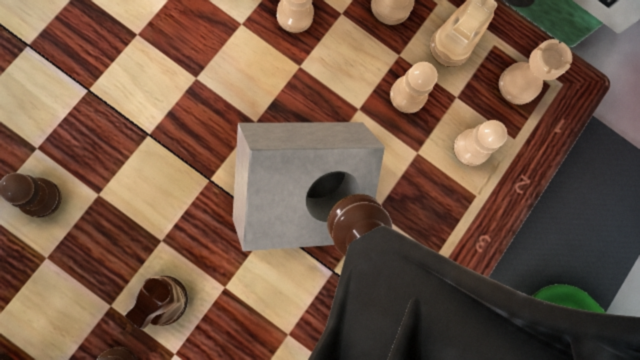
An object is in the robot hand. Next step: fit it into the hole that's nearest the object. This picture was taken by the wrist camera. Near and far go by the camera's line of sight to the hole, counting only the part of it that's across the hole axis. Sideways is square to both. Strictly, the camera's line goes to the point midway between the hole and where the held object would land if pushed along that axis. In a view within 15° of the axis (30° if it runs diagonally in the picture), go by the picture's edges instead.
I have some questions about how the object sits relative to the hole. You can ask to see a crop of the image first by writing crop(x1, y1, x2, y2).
crop(290, 130, 440, 280)
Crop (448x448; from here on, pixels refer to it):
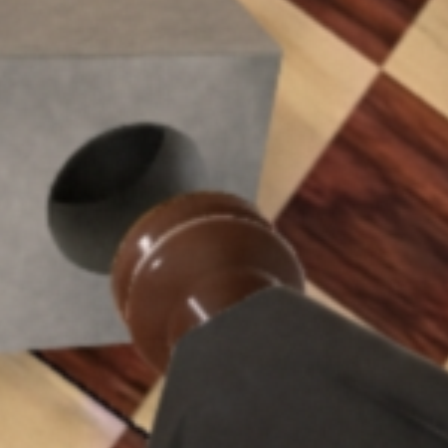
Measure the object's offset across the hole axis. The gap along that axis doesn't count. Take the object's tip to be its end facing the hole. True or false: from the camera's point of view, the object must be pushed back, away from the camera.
True
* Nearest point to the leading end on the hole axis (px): x=194, y=301
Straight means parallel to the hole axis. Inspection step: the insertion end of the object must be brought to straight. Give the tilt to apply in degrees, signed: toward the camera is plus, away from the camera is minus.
6°
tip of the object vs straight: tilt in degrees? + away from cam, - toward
+6°
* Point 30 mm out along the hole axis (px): x=229, y=358
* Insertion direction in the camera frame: [-0.29, -0.47, 0.84]
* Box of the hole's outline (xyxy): [47, 123, 213, 275]
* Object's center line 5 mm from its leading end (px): x=211, y=295
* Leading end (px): x=196, y=271
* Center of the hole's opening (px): x=131, y=201
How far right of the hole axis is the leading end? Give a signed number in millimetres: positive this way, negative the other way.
+1.8
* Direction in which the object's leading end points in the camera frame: [-0.23, -0.39, 0.89]
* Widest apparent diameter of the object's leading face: 178 px
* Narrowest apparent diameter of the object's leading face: 150 px
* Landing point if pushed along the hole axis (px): x=132, y=172
